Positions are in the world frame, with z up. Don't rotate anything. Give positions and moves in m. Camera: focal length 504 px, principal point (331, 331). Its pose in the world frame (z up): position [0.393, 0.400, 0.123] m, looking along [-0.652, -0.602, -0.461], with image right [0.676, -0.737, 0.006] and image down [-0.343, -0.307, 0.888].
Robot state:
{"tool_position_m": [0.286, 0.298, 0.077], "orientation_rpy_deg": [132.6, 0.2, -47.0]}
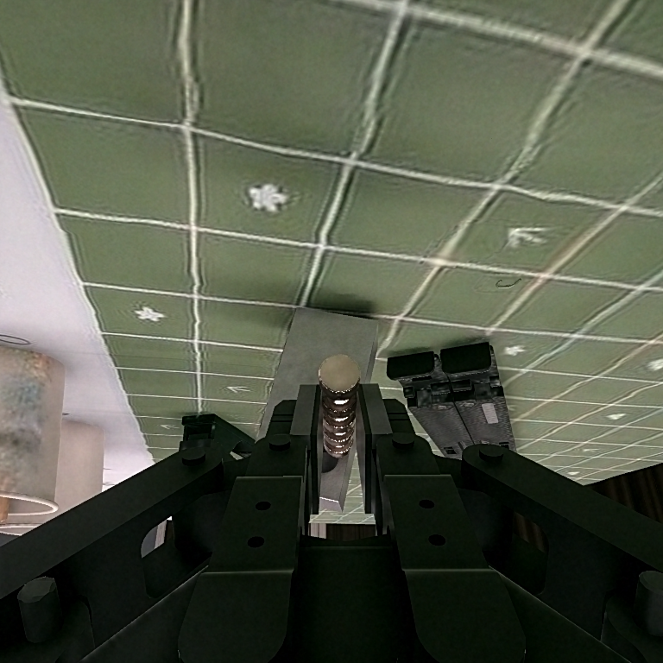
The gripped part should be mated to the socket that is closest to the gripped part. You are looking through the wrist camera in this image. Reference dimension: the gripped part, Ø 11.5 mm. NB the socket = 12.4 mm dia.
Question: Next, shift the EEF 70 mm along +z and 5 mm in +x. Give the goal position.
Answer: [0.291, 0.298, 0.147]
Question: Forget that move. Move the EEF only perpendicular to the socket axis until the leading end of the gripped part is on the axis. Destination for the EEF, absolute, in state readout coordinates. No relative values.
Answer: [0.281, 0.302, 0.080]
